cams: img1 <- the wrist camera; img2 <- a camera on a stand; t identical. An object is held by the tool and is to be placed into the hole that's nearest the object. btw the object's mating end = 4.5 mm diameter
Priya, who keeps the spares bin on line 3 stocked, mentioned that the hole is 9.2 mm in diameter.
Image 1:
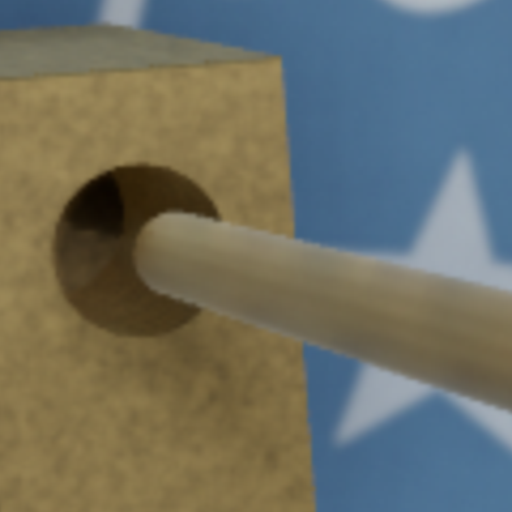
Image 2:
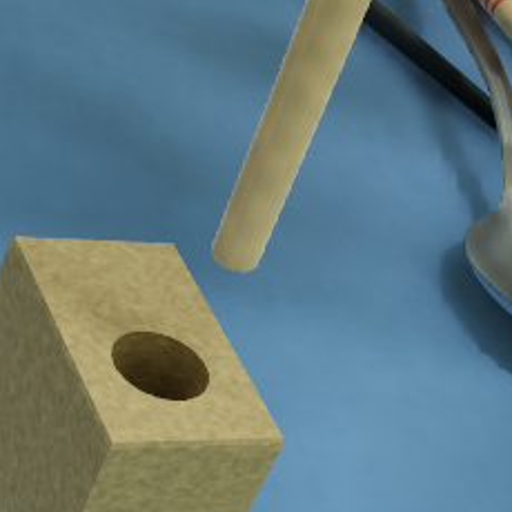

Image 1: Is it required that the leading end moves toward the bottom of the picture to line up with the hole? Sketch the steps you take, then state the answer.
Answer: Leading end at (171, 252), hole at (140, 250)
Gap along the axis ≈ 13.2 mm
Pushed straight in, it lands at (108, 230)
Its miss has a component of 21.9 px toward the top of the picture
Scale that way ≈ 18.93 px/mm
Offset = 21.9 / 18.93 = 1.2 mm
Final answer: yes

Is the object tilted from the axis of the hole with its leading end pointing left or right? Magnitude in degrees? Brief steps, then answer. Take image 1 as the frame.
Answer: Leading end at (171, 252)
30 mm back along its center line: (368, 309)
If it were straight, that would be at (343, 312)
The difference has a component of 25.4 px right
At about 22.04 px/mm, that's 25.4 / 22.04 = 1.2 mm
Its back end leans asin(1.2 / 30) = 2° that way, so its leading end points left
Final answer: 2° left
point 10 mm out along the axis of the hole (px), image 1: (189, 268)
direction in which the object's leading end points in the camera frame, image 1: [-0.51, -0.11, 0.85]
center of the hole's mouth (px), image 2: (160, 365)
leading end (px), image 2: (232, 260)
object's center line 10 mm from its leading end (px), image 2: (271, 165)
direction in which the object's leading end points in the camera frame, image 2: [-0.34, 0.75, 0.56]
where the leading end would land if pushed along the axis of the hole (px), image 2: (181, 374)
